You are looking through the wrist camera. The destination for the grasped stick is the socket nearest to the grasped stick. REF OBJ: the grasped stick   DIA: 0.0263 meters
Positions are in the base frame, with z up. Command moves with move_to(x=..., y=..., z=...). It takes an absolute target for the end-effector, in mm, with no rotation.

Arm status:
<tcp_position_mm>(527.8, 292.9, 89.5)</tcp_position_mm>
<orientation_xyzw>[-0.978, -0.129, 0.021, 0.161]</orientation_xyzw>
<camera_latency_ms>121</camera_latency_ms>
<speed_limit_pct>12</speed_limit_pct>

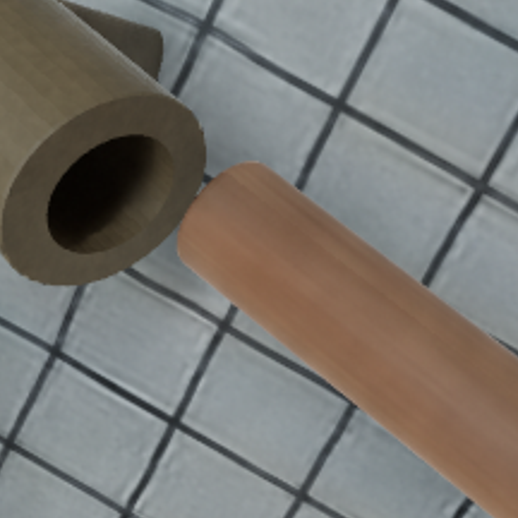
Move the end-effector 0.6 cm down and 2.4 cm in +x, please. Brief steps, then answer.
Now at (527.8, 292.9, 89.5)
Move by (24.0, 0.0, -6.0)
x: 527.8 + 24.0 = 551.8
y: 292.9 + 0.0 = 292.9
z: 89.5 - 6.0 = 83.5
Answer: move_to(x=551.8, y=292.9, z=83.5)
